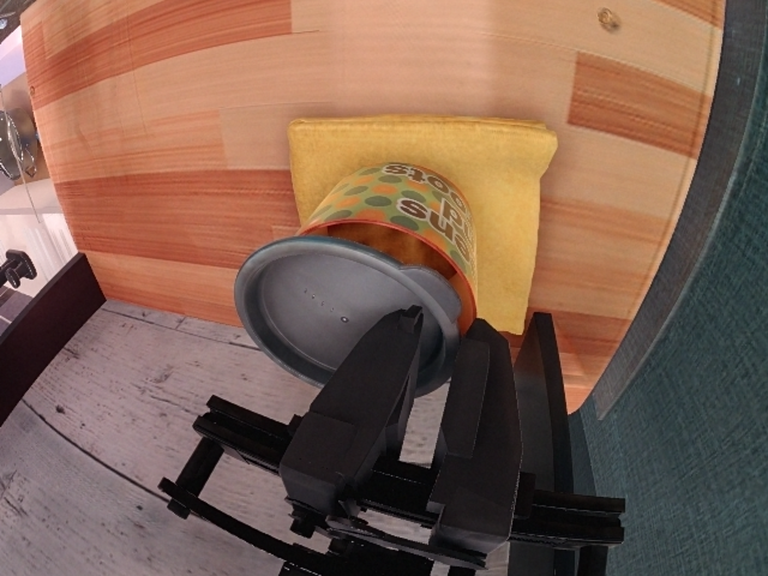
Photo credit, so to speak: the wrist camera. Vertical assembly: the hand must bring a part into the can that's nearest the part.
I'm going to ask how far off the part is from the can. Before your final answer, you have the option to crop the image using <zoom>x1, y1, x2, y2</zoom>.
<zoom>190, 70, 570, 450</zoom>
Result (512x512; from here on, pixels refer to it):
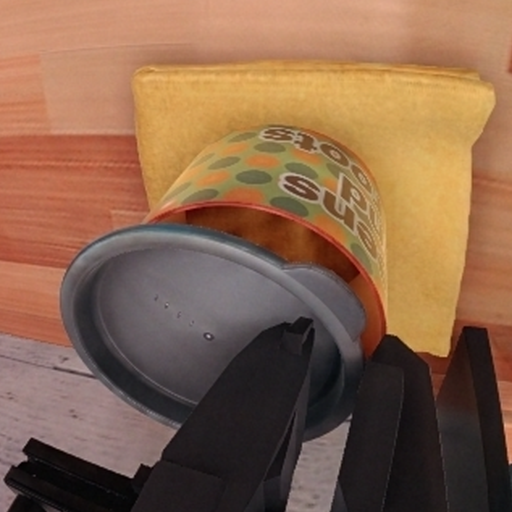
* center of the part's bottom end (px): (211, 339)
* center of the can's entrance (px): (241, 331)
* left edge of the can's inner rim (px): (114, 281)
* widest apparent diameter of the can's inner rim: 274 px
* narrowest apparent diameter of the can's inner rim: 204 px
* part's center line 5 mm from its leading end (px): (204, 357)
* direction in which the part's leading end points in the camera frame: [0.23, -0.67, 0.71]
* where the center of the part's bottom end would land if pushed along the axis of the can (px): (218, 322)
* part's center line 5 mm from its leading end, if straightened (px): (204, 355)
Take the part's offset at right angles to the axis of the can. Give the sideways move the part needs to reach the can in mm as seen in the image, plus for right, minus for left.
+5 mm
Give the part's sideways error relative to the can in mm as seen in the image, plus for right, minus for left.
-5 mm
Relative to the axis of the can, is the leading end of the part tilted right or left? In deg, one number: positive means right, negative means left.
0.3
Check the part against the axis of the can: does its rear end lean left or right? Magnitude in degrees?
left, 0.3°
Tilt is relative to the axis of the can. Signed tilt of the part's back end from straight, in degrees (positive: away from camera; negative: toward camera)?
+6.1°
